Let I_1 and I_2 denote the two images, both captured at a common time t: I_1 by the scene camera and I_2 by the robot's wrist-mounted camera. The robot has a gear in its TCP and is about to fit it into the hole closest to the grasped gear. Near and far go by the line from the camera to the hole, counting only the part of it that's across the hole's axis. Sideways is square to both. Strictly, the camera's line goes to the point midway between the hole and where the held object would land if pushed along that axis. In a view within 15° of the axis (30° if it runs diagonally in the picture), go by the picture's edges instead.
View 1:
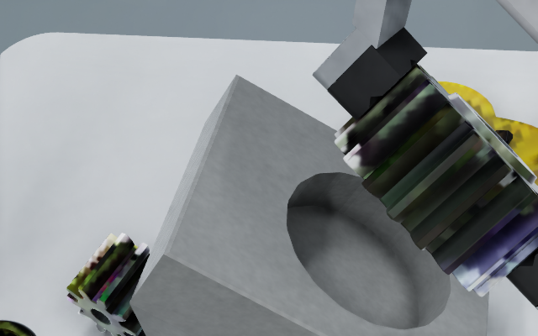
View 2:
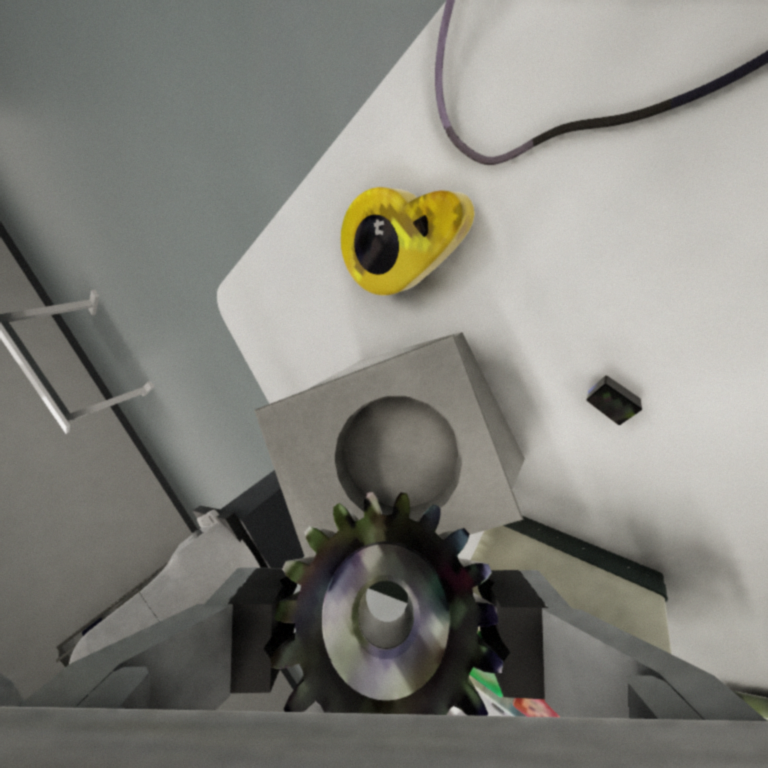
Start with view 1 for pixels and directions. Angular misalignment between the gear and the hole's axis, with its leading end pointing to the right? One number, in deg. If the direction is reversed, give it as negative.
-5
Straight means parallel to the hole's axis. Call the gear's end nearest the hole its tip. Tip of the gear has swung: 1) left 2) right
1
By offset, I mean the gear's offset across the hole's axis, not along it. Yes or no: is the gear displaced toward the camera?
Yes
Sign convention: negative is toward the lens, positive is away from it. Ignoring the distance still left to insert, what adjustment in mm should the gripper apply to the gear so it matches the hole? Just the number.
29.3
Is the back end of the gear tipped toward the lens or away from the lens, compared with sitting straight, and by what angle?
Away from the lens, 28°
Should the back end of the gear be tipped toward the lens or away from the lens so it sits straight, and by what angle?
Toward the lens, 28°
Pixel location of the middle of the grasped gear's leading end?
[408, 213]
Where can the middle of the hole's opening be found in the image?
[370, 247]
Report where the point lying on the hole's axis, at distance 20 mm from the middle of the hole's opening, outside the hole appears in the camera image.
[410, 203]
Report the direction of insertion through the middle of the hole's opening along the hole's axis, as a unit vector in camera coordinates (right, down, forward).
[-0.46, 0.62, 0.63]
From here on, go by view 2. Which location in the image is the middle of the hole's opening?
[396, 459]
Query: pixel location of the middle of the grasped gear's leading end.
[387, 595]
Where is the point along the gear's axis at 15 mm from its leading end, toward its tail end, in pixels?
[386, 604]
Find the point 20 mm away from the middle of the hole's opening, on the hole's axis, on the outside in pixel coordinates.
[391, 474]
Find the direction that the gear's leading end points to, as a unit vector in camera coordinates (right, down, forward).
[0.02, 0.46, 0.89]
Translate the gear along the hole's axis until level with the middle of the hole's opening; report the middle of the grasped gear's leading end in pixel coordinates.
[398, 530]
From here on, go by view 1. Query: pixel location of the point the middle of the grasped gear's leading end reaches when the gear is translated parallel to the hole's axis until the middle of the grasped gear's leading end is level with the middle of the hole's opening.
[325, 304]
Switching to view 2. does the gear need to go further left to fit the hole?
yes
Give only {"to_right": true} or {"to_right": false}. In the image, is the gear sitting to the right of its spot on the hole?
{"to_right": true}
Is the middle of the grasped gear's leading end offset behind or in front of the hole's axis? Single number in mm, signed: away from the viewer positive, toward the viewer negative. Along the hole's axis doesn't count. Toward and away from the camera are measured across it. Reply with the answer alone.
28.2
